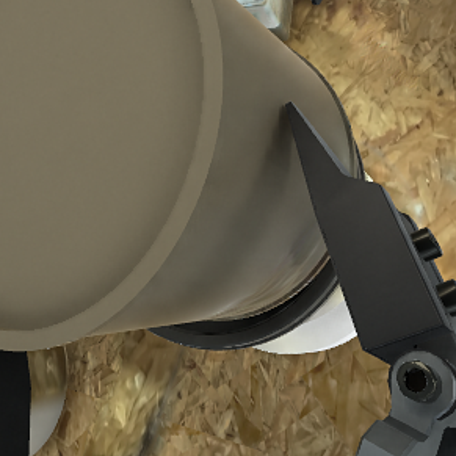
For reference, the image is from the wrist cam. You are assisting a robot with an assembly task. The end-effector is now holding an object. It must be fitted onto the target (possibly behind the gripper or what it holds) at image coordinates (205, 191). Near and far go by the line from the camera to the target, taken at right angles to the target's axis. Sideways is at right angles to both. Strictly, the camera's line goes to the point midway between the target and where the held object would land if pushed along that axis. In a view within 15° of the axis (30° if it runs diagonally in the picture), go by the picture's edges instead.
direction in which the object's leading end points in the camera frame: [0.56, 0.20, 0.80]
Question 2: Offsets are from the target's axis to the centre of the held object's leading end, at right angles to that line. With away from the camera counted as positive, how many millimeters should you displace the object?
6.4 mm
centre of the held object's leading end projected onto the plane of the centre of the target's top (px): (227, 182)
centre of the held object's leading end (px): (209, 171)
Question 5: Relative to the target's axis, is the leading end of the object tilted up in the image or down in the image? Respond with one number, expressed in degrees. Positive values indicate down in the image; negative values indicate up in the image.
-7
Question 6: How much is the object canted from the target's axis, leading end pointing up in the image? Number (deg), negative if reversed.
7
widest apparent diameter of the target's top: 272 px
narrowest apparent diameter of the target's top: 246 px
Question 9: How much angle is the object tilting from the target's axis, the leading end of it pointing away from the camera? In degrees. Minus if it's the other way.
-2
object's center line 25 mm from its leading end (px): (174, 160)
